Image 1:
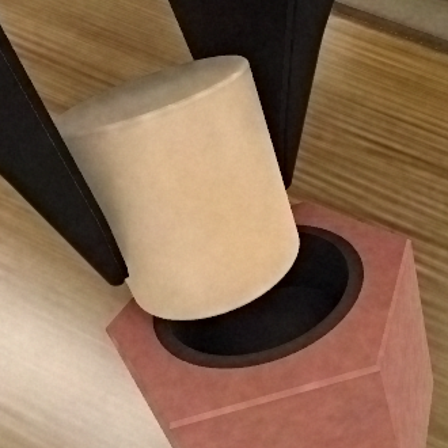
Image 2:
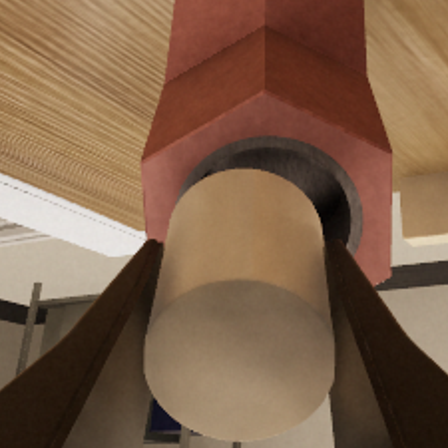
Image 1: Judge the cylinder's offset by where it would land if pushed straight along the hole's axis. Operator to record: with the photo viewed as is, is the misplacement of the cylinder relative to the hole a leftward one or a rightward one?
Leftward
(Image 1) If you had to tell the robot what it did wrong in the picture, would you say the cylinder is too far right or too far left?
I'd say it's too far left.
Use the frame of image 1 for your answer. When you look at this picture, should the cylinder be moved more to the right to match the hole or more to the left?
right
